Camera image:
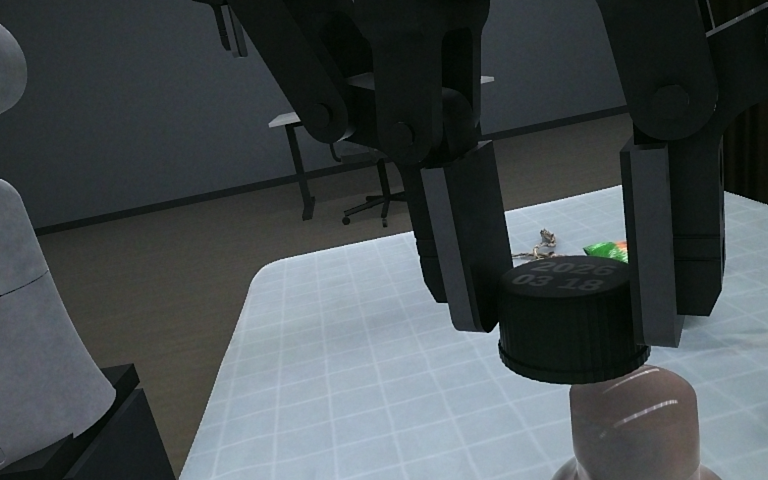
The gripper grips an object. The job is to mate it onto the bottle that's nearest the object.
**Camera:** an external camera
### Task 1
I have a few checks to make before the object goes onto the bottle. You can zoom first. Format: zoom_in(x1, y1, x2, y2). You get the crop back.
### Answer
zoom_in(420, 140, 760, 480)
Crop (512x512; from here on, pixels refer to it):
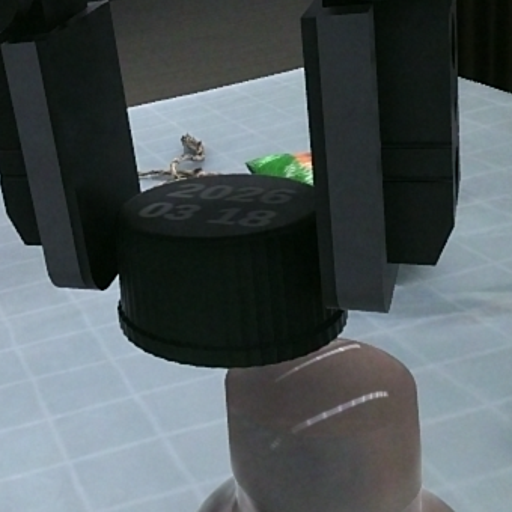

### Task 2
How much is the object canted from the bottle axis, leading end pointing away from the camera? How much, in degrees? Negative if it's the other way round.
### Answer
-4

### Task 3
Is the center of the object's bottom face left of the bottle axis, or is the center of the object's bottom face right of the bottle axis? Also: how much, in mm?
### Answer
left, 10.7 mm

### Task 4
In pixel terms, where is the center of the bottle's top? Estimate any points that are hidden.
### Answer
(316, 382)

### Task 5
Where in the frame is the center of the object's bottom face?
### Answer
(229, 315)

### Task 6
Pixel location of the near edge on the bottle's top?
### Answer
(326, 438)

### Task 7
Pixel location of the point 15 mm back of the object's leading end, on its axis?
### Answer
(219, 215)

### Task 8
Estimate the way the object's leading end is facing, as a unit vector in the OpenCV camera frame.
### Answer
[0.17, 0.96, 0.24]

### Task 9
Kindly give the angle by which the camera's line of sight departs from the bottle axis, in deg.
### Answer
56°

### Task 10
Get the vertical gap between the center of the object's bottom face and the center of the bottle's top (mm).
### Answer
11.0 mm

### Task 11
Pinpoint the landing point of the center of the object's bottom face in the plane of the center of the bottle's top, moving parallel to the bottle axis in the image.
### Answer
(237, 382)

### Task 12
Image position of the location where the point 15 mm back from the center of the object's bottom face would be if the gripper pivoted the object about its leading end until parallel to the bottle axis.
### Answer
(218, 217)

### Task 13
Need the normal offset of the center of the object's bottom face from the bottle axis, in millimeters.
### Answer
10.7 mm
